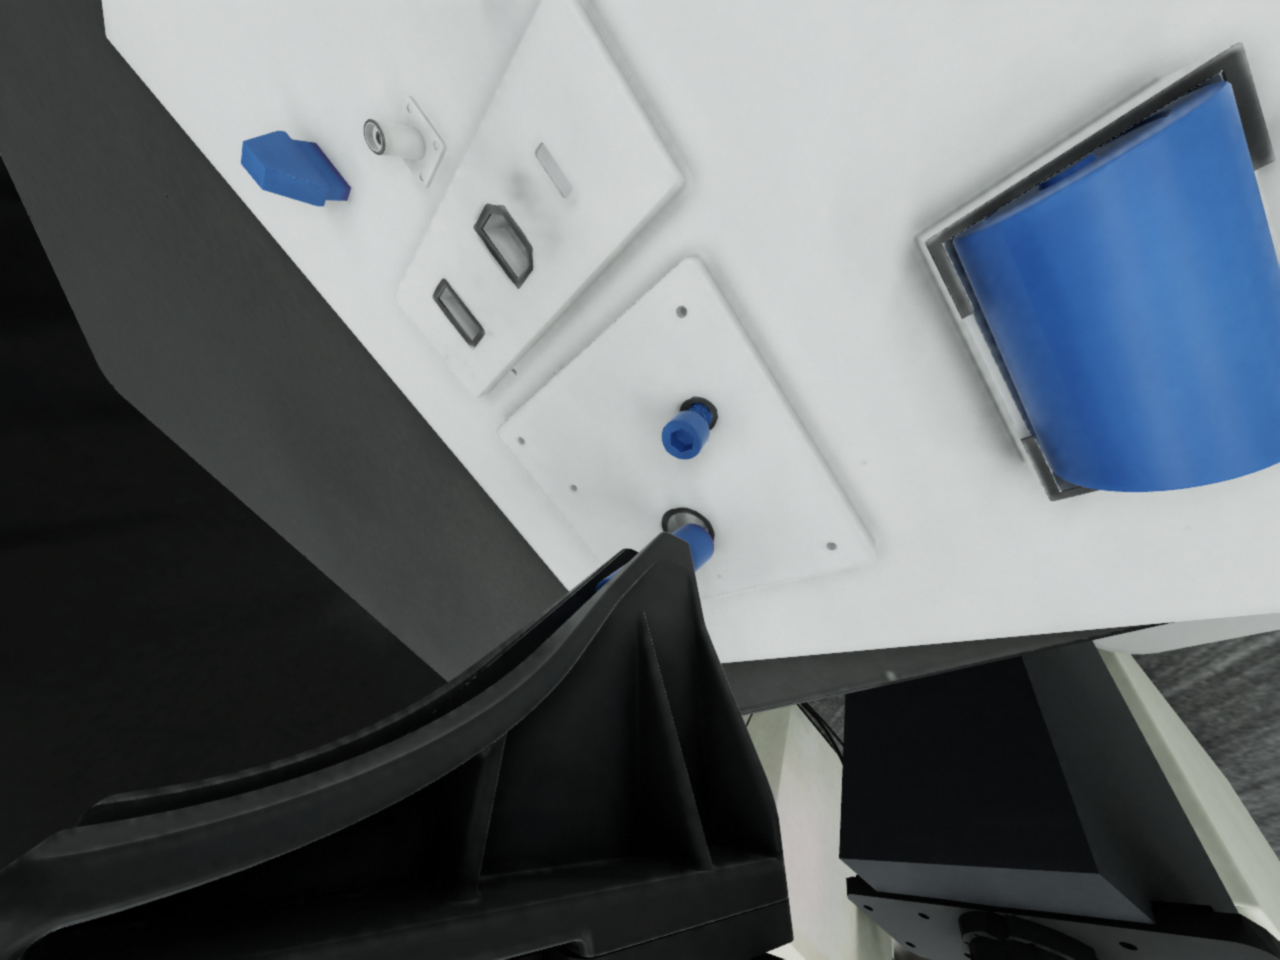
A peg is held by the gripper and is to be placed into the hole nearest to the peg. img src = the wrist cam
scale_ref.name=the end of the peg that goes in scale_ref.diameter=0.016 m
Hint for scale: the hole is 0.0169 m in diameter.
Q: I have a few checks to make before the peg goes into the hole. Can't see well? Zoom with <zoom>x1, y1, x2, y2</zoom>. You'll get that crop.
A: <zoom>630, 480, 760, 610</zoom>
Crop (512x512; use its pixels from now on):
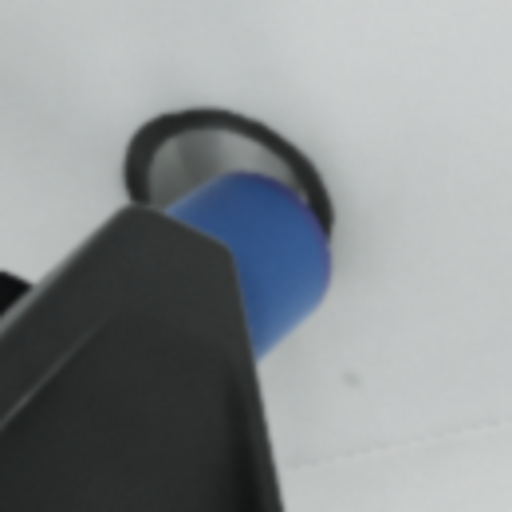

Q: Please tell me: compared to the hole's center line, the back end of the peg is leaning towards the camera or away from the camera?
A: towards

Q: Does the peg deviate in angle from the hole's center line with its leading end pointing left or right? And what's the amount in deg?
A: right, 15 degrees

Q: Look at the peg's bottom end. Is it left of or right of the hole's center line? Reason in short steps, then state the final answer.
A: Leading end at (257, 248), hole at (227, 200)
Gap along the axis ≈ 5.2 mm
Pushed straight in, it lands at (274, 215)
Its miss has a component of 49.0 px right
Scale that way ≈ 10.2 px/mm
Offset = 49.0 / 10.2 = 4.8 mm
Answer: right

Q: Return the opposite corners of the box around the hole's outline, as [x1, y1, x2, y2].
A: [148, 129, 309, 268]

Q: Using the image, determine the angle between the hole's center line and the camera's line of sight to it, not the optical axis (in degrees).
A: 43 degrees

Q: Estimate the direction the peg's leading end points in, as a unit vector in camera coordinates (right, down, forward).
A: [0.57, -0.23, 0.79]

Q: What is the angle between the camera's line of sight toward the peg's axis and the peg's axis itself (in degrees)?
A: 36 degrees

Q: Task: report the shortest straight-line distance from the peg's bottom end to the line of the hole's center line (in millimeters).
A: 5.0 mm
